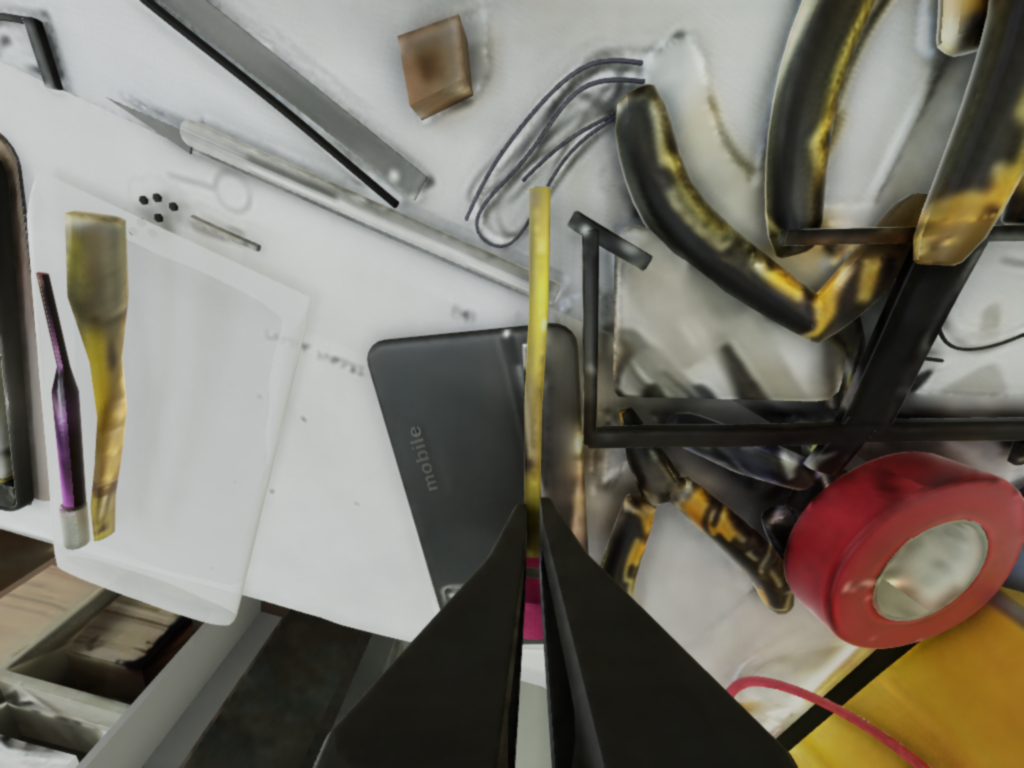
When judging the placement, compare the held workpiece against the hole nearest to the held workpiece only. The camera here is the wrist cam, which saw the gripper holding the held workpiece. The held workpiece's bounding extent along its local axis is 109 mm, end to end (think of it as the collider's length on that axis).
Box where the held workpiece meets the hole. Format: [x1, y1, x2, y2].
[460, 470, 590, 600]
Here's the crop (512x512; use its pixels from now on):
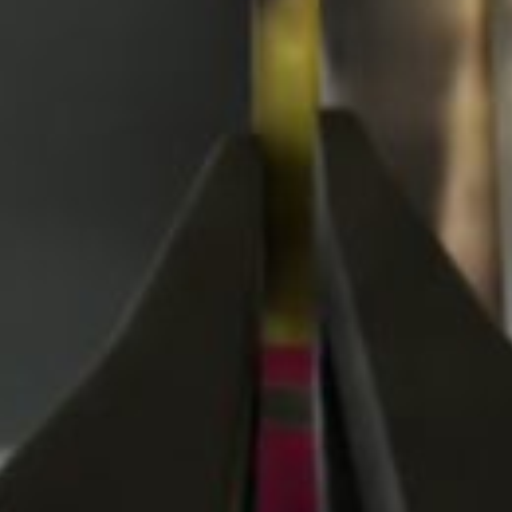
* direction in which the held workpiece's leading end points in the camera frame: [0.00, 0.95, 0.31]

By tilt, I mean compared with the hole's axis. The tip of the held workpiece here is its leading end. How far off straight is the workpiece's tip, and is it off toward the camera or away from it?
3°, toward the camera

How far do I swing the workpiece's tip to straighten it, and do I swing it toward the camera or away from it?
3°, away from the camera
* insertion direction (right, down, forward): [0.00, 0.93, 0.37]
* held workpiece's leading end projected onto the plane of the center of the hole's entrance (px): (284, 406)
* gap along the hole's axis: 8.2 mm

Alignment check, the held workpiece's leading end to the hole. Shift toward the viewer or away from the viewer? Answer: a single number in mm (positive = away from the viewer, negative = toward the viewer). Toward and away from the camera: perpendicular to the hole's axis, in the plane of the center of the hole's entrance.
+0.2
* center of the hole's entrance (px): (287, 404)
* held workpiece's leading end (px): (286, 336)
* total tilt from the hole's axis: 3°
